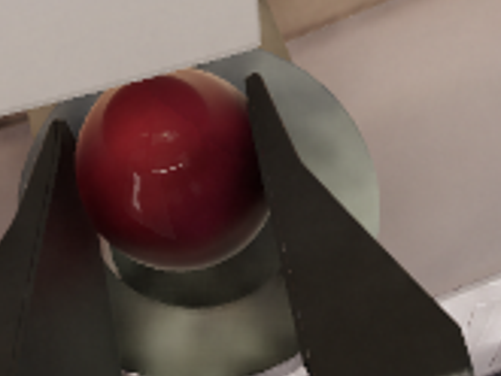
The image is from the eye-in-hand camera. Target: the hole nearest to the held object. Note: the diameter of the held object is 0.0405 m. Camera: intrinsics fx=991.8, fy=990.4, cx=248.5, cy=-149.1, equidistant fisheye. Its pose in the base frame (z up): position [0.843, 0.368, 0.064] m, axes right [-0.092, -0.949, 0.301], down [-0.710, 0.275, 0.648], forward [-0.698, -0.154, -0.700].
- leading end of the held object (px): [181, 178]
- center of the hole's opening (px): [195, 203]
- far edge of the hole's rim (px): [163, 109]
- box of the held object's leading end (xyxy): [87, 89, 278, 272]
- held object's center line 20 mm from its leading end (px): [168, 152]
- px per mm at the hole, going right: 4.8
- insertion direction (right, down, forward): [0.03, 0.56, 0.83]
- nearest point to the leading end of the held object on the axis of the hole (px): [195, 201]
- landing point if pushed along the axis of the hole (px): [182, 180]

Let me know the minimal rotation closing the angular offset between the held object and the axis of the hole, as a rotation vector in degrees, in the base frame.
[0, 0, -2]

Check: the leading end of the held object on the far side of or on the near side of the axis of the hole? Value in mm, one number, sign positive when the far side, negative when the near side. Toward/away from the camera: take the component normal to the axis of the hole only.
5.7

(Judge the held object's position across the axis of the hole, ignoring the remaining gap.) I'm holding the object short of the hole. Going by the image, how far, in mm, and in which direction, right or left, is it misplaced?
1.1 mm, left

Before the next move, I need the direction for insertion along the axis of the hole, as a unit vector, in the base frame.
[-0.98, 0.00, -0.20]

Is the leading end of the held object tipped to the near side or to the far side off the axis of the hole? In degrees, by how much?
0.2° to the far side

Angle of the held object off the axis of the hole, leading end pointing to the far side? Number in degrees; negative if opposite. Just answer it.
0.2
